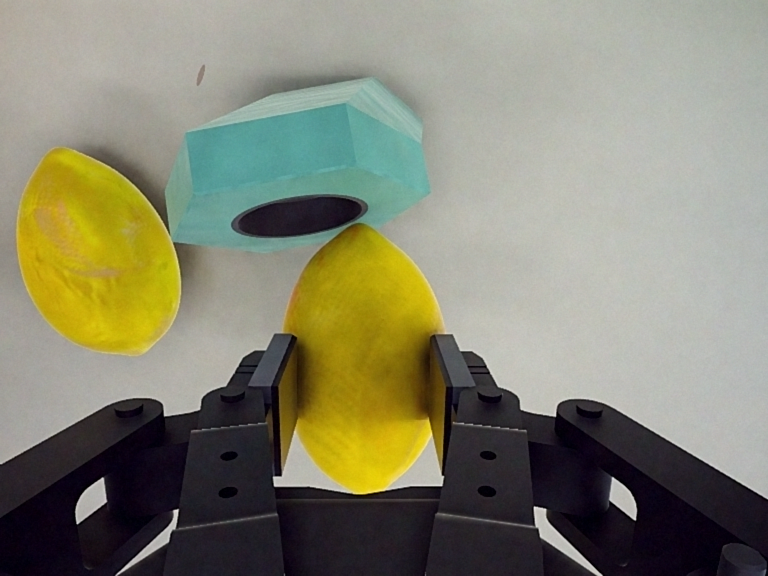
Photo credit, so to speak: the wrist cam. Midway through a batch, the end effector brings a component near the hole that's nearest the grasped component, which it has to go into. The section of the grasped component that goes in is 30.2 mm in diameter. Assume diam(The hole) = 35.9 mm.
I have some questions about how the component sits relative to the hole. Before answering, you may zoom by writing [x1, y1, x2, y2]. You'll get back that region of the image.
[90, 150, 510, 570]
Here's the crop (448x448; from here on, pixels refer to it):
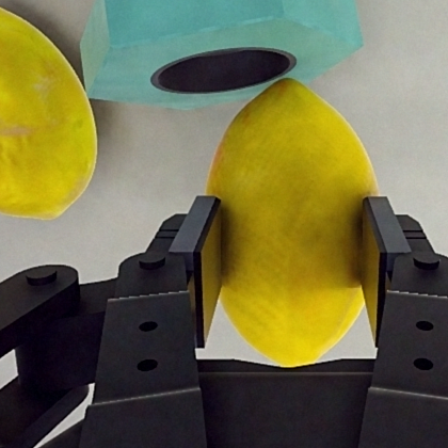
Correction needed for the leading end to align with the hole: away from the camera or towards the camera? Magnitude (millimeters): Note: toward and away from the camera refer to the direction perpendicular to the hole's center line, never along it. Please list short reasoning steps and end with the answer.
Leading end at (286, 77), hole at (225, 72)
Gap along the axis ≈ 3.3 mm
Pushed straight in, it lands at (284, 66)
Its miss has a component of 3.0 px away from the camera
Scale that way ≈ 1.05 px/mm
Offset = 3.0 / 1.05 = 2.9 mm
Final answer: 2.9 mm towards
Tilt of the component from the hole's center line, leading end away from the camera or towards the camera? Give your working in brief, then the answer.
If it were straight, the component would be seen about 75° from end-on
It's seen about 84° from end-on
Its rear end leans 84 - 75 = 9° away from the camera, so its leading end points towards the camera
Final answer: towards
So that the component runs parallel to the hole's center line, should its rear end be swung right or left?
right
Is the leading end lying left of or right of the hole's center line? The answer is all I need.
right
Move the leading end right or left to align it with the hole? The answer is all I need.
left
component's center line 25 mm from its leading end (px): (289, 167)
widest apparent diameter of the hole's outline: 134 px
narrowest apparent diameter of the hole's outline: 38 px
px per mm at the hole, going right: 3.7
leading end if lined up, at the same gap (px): (227, 84)
